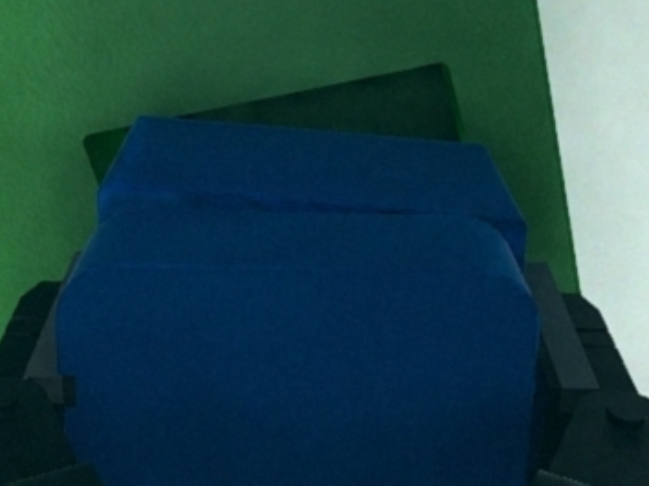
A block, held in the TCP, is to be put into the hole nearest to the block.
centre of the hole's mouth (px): (309, 253)
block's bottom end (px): (308, 277)
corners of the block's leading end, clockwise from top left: (138, 112), (505, 144), (462, 427), (125, 401)
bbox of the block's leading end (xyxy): [125, 112, 505, 427]
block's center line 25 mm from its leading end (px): (309, 342)
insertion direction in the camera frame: [0.00, -0.31, 0.95]
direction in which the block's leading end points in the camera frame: [-0.01, -0.29, 0.96]
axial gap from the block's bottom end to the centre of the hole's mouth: 2 mm
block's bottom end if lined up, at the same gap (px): (309, 259)
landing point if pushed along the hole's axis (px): (308, 271)
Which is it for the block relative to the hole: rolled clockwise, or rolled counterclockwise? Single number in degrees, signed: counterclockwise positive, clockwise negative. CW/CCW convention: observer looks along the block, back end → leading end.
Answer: -17
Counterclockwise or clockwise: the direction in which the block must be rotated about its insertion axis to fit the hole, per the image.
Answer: counterclockwise
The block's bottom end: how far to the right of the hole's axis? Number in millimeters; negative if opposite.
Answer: 0
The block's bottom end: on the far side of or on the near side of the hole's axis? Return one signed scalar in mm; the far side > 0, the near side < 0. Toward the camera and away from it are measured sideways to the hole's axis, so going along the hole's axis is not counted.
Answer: +4
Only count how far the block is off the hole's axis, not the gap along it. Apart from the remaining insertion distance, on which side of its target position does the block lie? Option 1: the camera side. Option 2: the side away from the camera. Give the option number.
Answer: 2
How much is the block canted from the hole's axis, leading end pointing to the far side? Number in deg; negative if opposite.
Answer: +1
